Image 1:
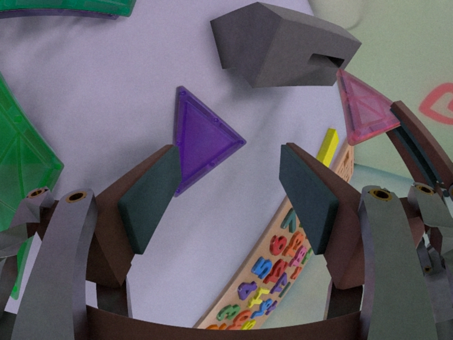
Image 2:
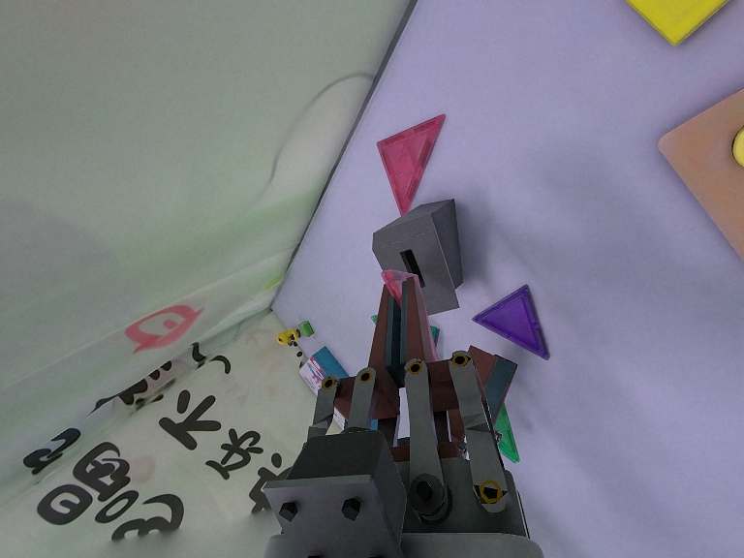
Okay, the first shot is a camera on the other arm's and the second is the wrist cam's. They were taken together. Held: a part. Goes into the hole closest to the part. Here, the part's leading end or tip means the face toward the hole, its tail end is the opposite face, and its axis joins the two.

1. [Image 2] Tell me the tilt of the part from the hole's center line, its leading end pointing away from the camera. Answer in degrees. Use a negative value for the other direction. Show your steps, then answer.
Leading end at (414, 276)
10 mm back along its center line: (414, 285)
If it were straight, that would be at (415, 284)
The difference has a component of 0.1 px further from the camera
At about 1.02 px/mm, that's 0.1 / 1.02 = 0.1 mm
Its tail end leans asin(0.1 / 10) = 1° that way, so its leading end points nearer to the camera
Answer: -1
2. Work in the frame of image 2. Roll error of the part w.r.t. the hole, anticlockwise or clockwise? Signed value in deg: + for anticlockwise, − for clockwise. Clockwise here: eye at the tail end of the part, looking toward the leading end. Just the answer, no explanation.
1
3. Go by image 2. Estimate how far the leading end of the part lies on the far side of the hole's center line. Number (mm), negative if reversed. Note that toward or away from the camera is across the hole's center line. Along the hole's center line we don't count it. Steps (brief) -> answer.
Image 2: leading end at (414, 276), hole at (413, 270)
Image 1: leading end at (338, 71), hole at (327, 61)
Let g be the gap along the axis, d the offset away from image 2's camera, and s the offset to the right in image 2
s ≈ 0.0 mm
In image 2 it looks 4.5 mm out along the axis: 0.63 g + 0.78 d = 4.5
In image 1 it looks 9.7 mm out along the axis: 0.87 g - 0.49 d + 0.07 s = 9.7
Solving: g = 9.9 mm, d = -2.2 mm
Answer: -2.2
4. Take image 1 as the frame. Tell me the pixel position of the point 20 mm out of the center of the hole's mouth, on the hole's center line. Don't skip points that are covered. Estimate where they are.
(346, 80)
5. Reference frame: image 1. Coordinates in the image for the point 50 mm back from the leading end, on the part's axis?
(389, 124)
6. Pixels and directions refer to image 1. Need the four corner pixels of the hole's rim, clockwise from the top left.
(312, 53), (345, 59), (339, 68), (306, 64)
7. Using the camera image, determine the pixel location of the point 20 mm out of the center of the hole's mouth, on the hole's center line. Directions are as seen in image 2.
(415, 287)
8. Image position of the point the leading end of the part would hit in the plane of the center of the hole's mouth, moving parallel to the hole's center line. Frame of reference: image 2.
(413, 267)
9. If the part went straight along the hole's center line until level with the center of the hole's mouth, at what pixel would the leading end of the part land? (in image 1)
(328, 62)
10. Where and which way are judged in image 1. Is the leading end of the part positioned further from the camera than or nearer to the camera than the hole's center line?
Further
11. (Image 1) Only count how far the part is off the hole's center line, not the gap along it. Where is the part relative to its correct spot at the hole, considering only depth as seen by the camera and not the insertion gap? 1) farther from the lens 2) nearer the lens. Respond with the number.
1
